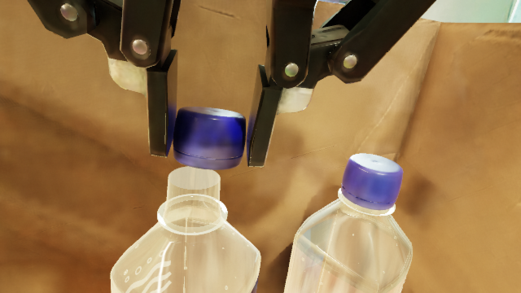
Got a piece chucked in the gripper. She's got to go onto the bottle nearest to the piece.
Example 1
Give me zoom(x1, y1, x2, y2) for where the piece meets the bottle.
zoom(130, 60, 280, 210)
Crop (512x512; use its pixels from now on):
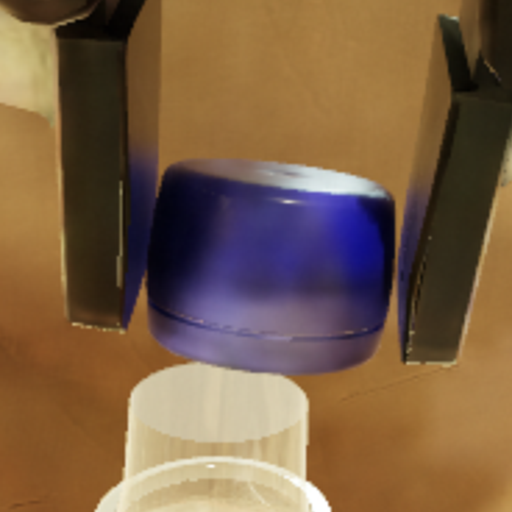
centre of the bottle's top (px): (219, 398)
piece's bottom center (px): (265, 339)
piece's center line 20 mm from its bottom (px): (281, 188)
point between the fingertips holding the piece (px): (266, 308)
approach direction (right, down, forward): [-0.12, 0.93, 0.34]
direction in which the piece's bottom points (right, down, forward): [-0.14, 0.97, 0.21]
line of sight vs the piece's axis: 73.8°
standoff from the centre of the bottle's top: 8.1 mm
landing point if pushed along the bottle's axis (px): (262, 395)
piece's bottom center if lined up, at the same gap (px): (222, 341)

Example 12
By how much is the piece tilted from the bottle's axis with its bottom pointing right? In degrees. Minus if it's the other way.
-2.8

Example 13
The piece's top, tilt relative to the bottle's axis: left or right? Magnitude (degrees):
right, 2.8°

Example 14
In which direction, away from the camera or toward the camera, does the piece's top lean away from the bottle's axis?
away

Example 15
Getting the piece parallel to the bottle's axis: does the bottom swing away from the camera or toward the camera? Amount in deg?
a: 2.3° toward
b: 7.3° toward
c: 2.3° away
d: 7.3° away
d

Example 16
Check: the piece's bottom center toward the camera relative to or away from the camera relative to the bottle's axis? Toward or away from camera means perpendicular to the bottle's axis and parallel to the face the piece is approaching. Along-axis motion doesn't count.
away

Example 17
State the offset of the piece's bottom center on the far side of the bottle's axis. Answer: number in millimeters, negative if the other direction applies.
1.2

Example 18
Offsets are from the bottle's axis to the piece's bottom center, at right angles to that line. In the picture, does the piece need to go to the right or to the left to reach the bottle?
It needs to go to the left.
